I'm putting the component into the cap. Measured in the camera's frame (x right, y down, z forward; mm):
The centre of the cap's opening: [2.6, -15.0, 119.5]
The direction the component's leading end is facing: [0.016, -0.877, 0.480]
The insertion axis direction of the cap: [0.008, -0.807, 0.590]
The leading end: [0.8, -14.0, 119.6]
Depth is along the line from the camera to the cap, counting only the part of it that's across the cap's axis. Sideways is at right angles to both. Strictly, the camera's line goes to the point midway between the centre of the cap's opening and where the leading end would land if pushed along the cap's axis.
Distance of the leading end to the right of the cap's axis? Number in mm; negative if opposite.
-1.7
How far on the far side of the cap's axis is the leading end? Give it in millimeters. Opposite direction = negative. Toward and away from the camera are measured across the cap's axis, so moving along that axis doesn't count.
0.7
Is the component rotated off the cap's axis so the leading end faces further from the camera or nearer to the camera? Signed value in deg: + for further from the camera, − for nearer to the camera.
-7.5
